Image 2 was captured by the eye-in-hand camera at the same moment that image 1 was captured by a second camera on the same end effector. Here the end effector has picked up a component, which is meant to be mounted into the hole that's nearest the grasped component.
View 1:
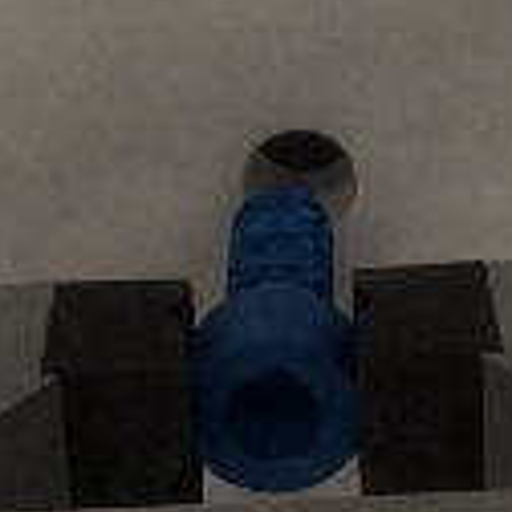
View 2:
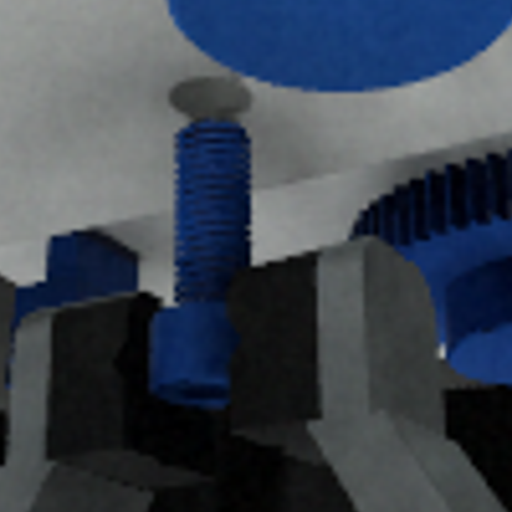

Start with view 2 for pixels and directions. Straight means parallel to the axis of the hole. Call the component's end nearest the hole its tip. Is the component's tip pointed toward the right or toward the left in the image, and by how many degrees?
Toward the left, 2°

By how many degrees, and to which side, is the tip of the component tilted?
2° to the left

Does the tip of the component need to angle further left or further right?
Further right

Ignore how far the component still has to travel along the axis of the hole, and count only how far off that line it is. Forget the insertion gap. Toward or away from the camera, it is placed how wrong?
Too far away from the camera

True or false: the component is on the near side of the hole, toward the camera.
False

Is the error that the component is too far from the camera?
Yes

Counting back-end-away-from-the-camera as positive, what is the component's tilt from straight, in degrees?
3 degrees
